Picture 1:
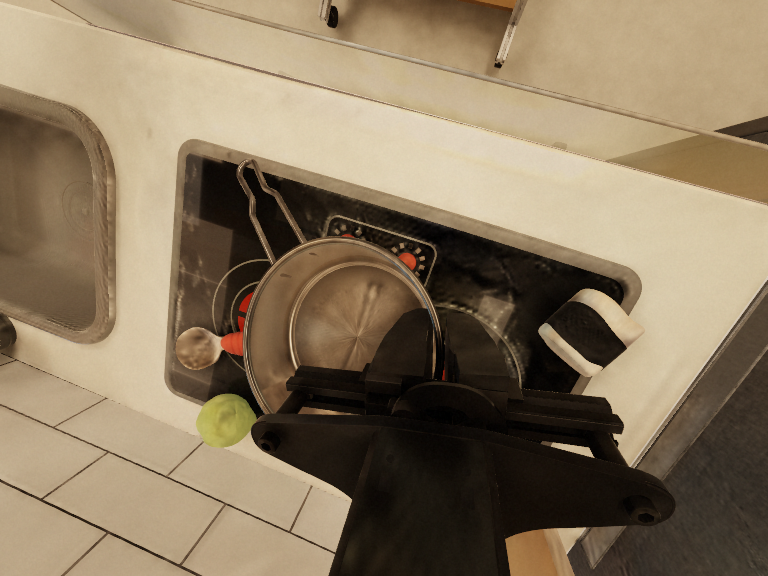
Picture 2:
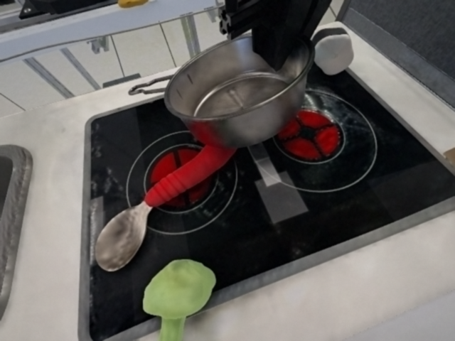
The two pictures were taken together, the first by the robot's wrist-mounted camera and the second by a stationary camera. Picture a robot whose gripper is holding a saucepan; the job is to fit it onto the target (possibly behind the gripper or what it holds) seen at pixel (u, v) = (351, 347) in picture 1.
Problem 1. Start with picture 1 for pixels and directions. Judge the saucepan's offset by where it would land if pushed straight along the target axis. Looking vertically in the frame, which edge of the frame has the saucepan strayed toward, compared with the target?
The top edge
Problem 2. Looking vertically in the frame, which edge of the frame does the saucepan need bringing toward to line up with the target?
The bottom edge
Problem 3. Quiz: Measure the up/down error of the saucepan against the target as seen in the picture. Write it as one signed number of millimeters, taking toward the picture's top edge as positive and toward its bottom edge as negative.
+19.2 mm
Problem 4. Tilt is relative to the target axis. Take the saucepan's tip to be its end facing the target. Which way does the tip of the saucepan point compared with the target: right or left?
Right
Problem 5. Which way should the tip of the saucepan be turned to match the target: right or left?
Left
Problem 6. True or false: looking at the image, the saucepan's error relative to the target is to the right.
True
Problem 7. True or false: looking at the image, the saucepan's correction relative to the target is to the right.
False
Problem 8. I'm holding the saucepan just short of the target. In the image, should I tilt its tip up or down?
Up
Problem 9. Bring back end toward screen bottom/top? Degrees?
Toward screen bottom, 15°
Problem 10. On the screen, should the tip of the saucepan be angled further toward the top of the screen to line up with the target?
Yes
